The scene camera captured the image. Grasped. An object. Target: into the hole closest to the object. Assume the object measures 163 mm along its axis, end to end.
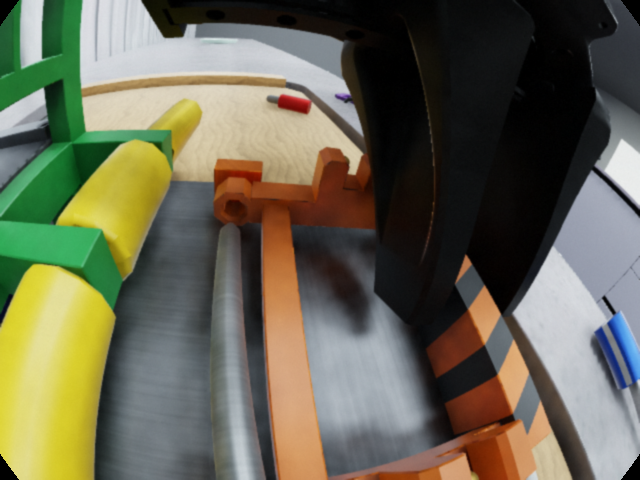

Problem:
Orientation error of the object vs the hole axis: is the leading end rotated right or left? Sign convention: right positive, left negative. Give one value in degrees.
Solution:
-2
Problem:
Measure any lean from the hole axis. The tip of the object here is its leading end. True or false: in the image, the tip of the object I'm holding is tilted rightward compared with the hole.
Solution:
False
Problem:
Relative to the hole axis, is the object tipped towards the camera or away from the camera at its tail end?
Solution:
towards
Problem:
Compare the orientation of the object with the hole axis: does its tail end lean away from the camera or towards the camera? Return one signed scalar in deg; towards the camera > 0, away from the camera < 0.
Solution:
15
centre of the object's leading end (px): (230, 225)
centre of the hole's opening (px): (233, 210)
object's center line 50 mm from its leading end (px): (229, 373)
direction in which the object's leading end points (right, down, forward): [-0.26, -0.49, 0.83]
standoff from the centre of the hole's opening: 4.8 mm
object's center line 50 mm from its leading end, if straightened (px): (219, 399)
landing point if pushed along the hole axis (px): (232, 215)
